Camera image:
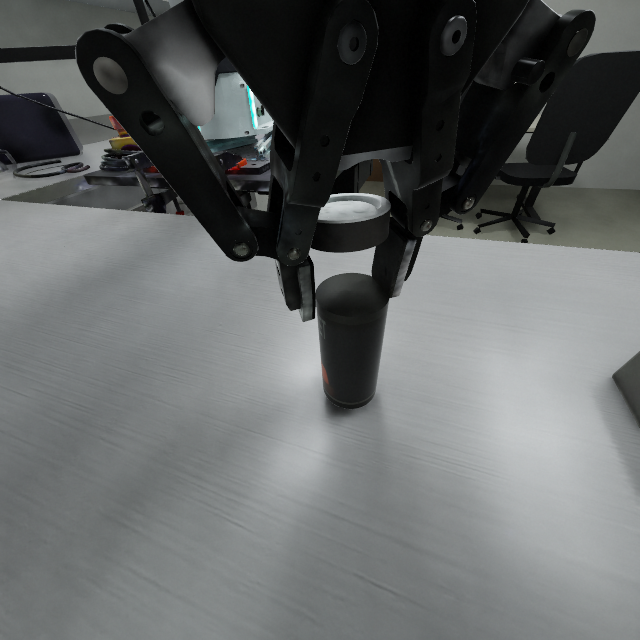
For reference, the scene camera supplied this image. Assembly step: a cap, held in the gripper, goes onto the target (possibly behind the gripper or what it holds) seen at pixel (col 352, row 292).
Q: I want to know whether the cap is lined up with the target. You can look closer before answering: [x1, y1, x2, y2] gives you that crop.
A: [280, 190, 460, 370]
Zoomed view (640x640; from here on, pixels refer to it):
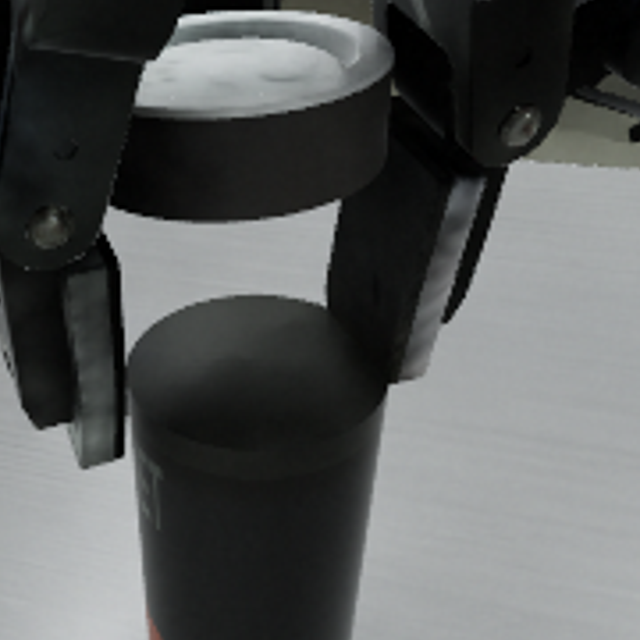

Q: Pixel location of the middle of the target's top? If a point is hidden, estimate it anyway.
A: (256, 365)

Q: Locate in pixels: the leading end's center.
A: (228, 156)

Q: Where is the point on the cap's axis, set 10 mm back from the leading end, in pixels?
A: (226, 78)

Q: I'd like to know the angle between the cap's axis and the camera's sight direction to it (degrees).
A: 69

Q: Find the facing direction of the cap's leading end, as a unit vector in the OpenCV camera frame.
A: [0.08, 0.78, 0.63]

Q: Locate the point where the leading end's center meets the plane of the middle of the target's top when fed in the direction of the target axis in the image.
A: (226, 359)

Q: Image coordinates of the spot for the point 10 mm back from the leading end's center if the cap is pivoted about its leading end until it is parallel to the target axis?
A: (228, 79)

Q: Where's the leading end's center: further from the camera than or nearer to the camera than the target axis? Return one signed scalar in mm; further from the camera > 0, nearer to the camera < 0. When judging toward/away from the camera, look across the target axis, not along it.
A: 1.3

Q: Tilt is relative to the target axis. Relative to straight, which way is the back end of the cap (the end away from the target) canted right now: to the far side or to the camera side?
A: Far side

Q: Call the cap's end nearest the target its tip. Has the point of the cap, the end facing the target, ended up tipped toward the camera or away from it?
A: Toward the camera

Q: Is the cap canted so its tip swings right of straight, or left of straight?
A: Right
